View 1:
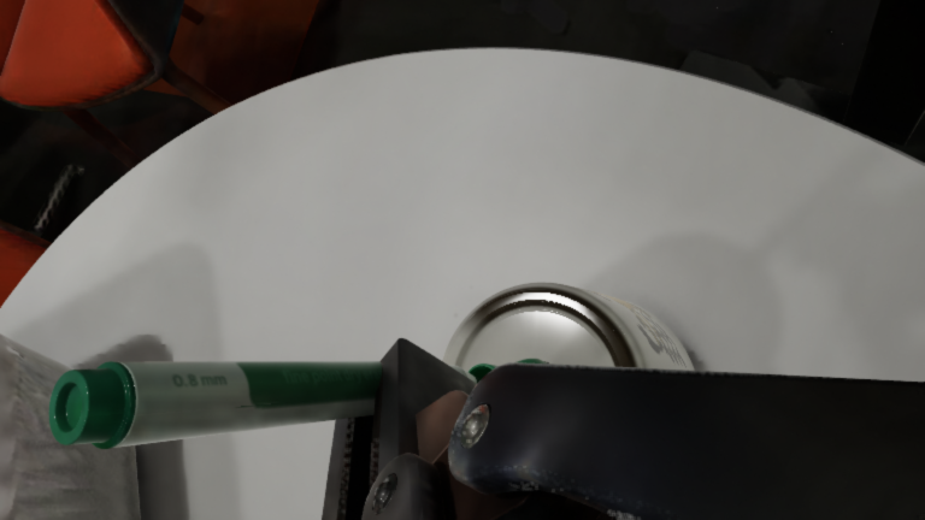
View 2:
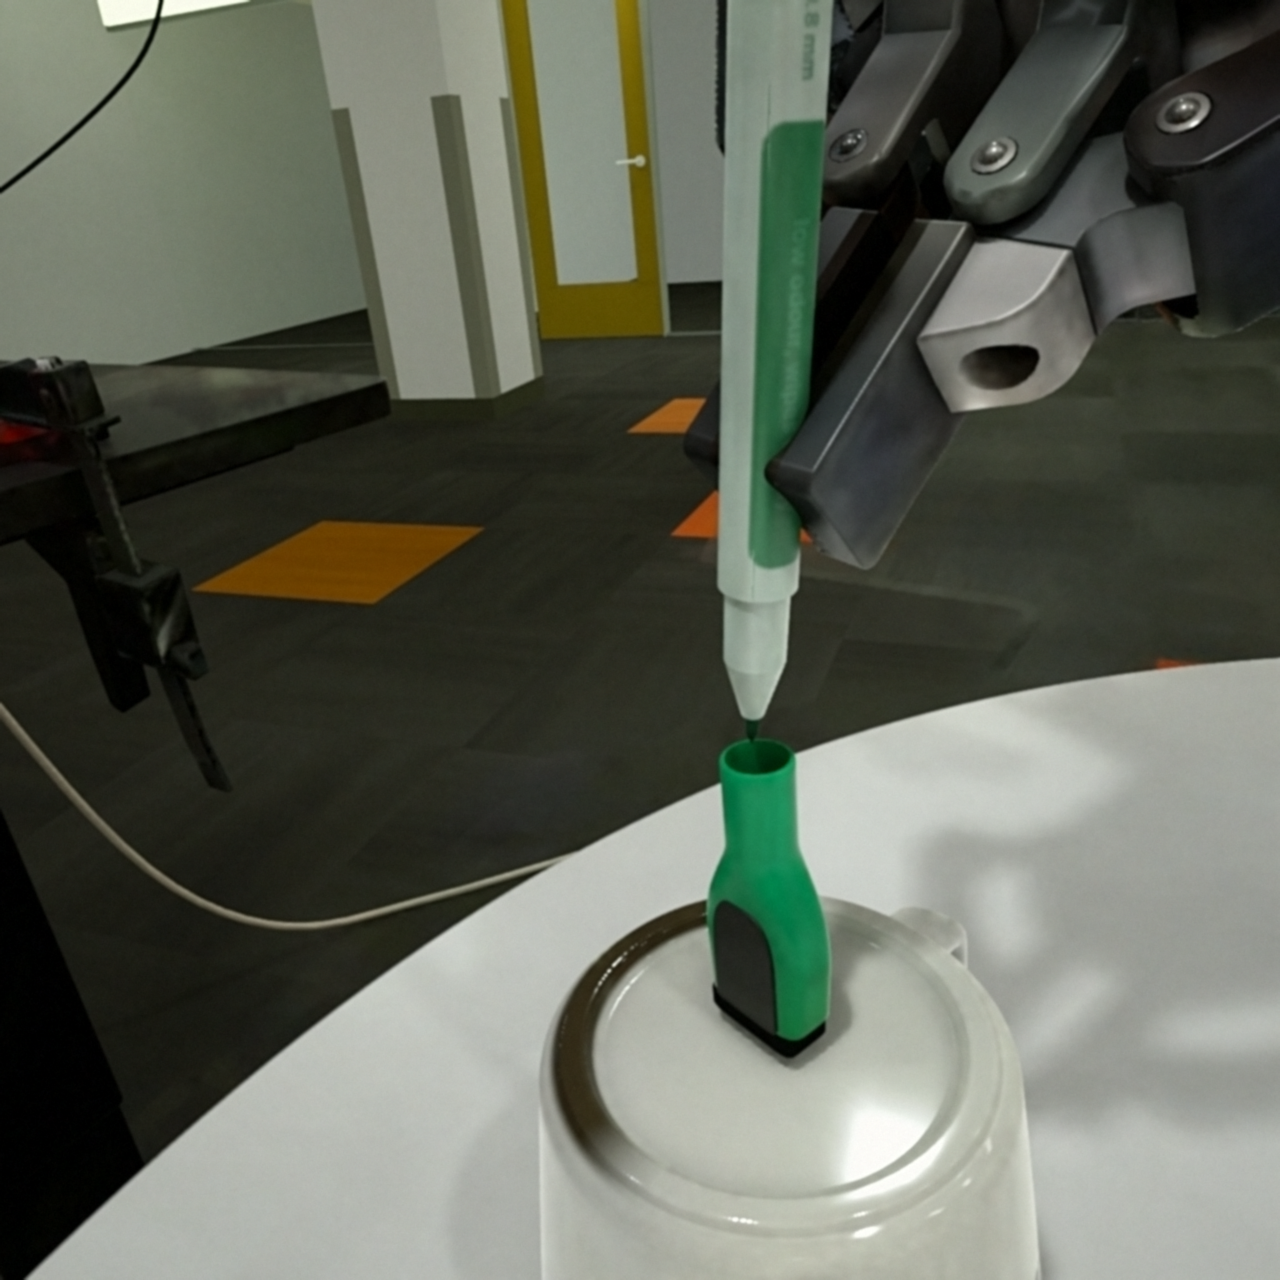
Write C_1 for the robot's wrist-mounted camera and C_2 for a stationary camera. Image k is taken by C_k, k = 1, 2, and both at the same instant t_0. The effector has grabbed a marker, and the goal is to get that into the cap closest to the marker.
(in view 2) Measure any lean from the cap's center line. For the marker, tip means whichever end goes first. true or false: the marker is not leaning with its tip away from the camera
false
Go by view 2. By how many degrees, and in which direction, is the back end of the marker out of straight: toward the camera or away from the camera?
5°, toward the camera
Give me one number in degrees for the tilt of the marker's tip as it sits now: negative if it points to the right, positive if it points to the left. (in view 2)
+4°
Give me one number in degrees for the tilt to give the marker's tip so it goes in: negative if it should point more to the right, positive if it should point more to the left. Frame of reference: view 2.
-4°
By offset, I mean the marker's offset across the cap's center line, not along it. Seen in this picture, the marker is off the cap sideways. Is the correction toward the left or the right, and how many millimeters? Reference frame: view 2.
Toward the right, 0.7 mm
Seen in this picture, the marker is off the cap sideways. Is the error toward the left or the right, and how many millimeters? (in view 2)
Toward the left, 0.7 mm
